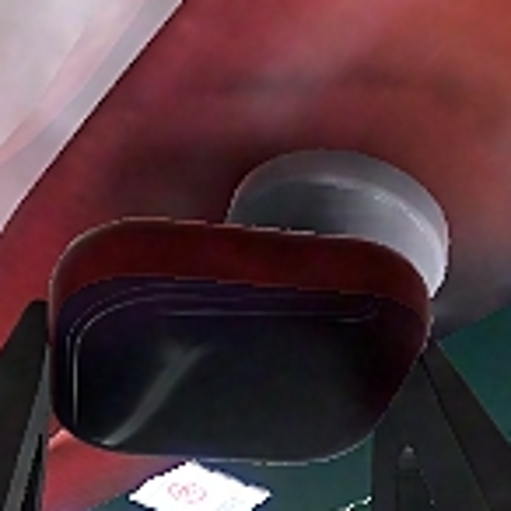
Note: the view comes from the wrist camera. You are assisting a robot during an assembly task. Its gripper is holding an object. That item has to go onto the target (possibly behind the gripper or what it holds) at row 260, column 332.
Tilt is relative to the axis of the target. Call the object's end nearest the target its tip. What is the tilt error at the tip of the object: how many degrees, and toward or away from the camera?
3° away from the camera

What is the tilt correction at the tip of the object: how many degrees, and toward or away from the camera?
3° toward the camera

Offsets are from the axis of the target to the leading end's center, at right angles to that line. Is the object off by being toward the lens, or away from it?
Away from the lens, 1.7 mm.

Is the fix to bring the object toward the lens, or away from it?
Toward the lens, 1.7 mm.

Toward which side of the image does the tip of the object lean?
Left

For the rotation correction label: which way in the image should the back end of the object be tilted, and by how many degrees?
Left, 15°

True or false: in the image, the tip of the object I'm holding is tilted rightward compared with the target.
False

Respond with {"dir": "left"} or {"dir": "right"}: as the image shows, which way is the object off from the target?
{"dir": "left"}
